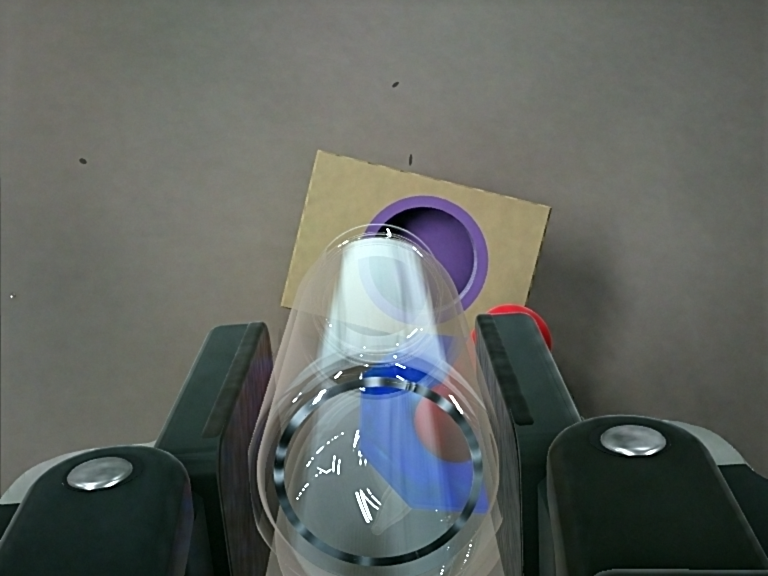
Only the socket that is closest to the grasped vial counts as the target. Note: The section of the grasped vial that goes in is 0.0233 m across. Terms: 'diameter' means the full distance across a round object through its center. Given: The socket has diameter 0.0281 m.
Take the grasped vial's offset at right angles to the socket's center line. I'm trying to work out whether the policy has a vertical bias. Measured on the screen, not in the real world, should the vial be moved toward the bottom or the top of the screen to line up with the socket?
Top
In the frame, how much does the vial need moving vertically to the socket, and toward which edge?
2.0 mm, toward the top edge
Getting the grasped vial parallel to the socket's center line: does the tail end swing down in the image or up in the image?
Up
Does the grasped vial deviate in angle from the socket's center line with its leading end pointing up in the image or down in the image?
Up
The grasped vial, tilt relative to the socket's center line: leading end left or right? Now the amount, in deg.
Left, 3°
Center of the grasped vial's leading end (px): (376, 286)
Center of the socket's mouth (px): (422, 261)
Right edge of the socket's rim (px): (477, 261)
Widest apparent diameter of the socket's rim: 108 px
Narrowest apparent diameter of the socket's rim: 107 px
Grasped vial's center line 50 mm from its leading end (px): (377, 396)
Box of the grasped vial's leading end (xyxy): [311, 222, 442, 348]
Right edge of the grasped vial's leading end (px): (442, 285)
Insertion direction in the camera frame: [0.05, -0.07, 1.00]
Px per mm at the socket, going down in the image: 3.8
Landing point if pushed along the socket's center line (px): (392, 268)
